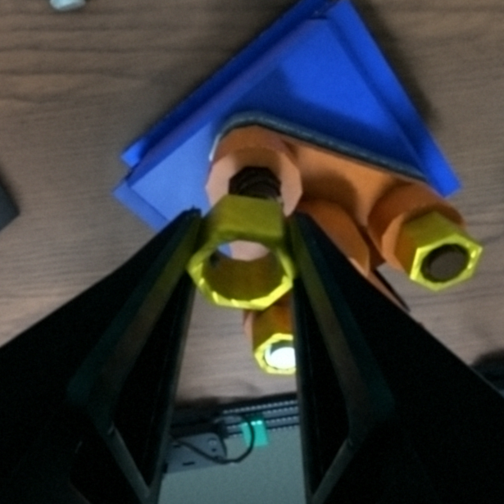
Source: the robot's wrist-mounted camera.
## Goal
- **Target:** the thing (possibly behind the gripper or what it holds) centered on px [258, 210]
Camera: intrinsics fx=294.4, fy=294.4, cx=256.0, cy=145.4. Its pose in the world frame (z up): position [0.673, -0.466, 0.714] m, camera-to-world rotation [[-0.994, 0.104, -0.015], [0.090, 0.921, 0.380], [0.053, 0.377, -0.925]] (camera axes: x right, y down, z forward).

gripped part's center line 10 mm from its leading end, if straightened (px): [245, 255]
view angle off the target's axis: 34.8°
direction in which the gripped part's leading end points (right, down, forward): [0.01, -0.42, 0.91]

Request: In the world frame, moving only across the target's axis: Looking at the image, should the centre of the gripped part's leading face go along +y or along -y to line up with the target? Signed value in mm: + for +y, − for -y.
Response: 3.0

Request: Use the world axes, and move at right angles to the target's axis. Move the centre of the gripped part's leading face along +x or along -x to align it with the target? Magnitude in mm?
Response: 5.2 mm -x
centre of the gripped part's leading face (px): [245, 233]

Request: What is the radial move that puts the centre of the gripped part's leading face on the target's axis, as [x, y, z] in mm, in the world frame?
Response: [-5.2, 3.0, 0.0]

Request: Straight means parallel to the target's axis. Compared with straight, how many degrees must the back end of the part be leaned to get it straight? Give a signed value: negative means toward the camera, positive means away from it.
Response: -2.6°

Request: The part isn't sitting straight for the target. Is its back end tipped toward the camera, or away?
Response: Away

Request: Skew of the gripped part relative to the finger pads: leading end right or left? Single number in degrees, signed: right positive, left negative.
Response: 0.0

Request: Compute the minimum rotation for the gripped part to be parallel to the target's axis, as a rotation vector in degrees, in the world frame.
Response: [2, -4, 0]
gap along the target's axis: 16.5 mm

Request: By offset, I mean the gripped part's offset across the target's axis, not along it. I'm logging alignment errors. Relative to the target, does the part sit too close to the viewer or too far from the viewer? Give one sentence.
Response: It sits too close to the viewer.

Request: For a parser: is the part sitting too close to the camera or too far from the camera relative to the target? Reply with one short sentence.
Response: It is too close to the camera.
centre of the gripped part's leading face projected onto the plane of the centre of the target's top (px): [244, 205]

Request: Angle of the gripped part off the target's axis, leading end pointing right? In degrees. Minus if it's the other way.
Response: 3.8

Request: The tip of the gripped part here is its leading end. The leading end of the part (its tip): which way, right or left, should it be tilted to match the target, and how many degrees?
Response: Left, 3.8°
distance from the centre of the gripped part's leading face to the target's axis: 6.1 mm
